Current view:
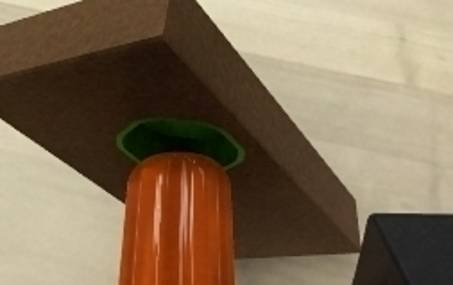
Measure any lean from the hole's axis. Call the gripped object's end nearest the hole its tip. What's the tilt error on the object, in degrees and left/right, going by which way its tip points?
6° left

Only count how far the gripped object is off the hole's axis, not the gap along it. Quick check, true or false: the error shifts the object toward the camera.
False
